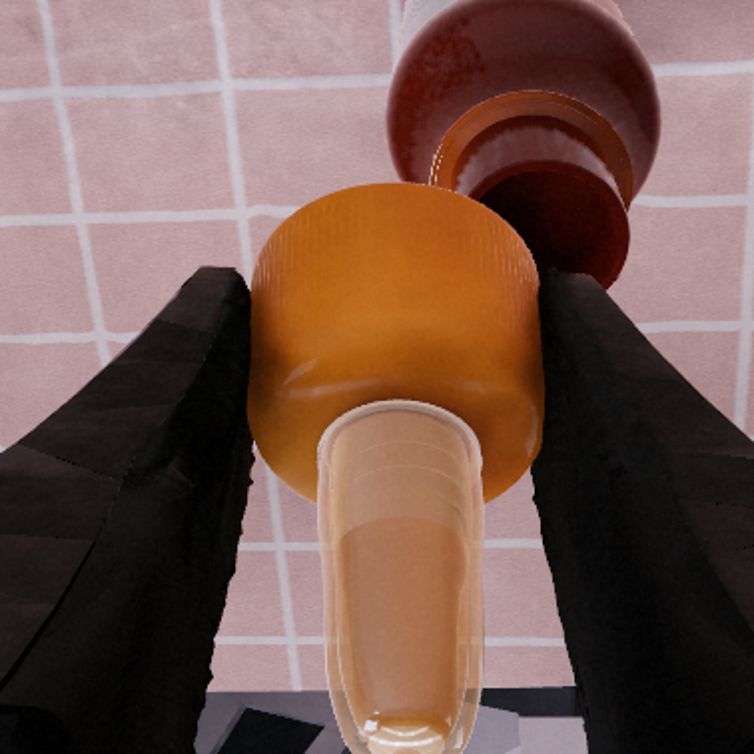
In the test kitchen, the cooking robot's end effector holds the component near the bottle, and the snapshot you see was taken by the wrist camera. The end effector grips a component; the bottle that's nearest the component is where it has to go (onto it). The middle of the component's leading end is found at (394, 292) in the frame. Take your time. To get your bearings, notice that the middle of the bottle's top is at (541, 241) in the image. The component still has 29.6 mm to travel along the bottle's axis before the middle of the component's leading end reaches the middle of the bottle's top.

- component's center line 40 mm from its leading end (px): (394, 635)
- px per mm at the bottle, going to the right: 7.2
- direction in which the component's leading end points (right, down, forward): [0.01, -0.56, 0.83]
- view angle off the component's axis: 44 deg
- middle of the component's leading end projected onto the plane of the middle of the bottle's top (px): (406, 186)
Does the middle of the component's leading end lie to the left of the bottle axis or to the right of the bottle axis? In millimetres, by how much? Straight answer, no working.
left, 18.3 mm
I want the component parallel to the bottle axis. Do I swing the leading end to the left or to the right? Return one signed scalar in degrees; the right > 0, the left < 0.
2
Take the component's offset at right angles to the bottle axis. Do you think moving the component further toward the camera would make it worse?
Yes
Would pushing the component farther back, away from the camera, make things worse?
No
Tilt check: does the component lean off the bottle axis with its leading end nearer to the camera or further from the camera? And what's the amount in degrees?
nearer, 14 deg
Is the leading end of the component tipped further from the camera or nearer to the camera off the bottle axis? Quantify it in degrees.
nearer, 14 deg
